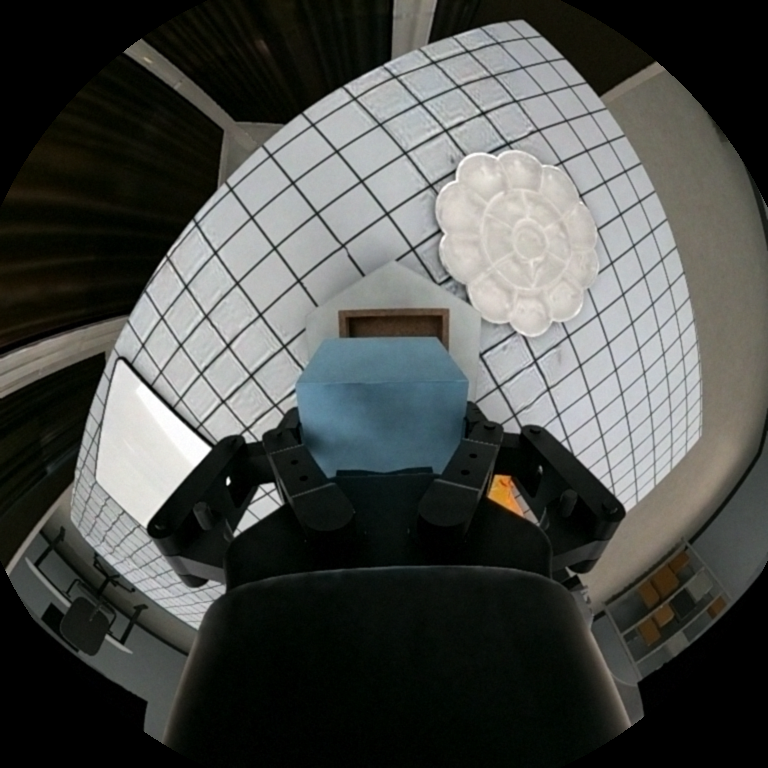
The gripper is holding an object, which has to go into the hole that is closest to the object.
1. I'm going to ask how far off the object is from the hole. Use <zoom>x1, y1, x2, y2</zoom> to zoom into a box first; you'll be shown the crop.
<zoom>240, 220, 510, 490</zoom>
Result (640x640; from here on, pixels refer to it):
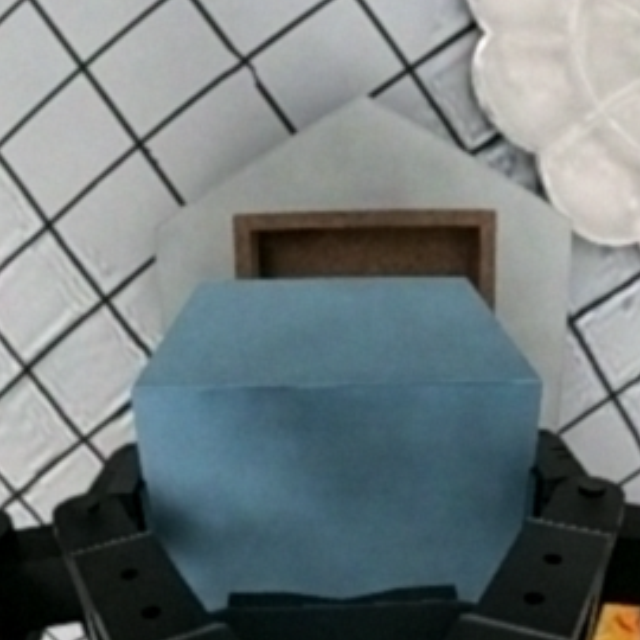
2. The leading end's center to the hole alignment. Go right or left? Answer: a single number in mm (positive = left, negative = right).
-11.5
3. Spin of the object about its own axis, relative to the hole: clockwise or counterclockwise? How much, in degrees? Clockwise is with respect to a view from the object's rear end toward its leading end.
clockwise, 1°
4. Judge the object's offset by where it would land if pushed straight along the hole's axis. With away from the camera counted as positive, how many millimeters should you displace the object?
-6.8 mm
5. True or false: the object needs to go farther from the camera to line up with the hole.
False
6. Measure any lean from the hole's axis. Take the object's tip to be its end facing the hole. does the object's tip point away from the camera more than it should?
no
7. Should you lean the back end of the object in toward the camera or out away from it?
toward
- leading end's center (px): x=334, y=400
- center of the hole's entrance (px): x=367, y=338
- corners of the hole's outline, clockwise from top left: x=248, y=229, x=481, y=225, x=474, y=437, x=261, y=443
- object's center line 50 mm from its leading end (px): x=338, y=496
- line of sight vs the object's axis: 25°
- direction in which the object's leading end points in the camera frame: [-0.03, -0.40, 0.91]
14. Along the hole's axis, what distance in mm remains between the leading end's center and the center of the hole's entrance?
Can't tell exactly at this size: about 23 to 46 mm. A closer look would help.
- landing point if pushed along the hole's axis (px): x=334, y=361
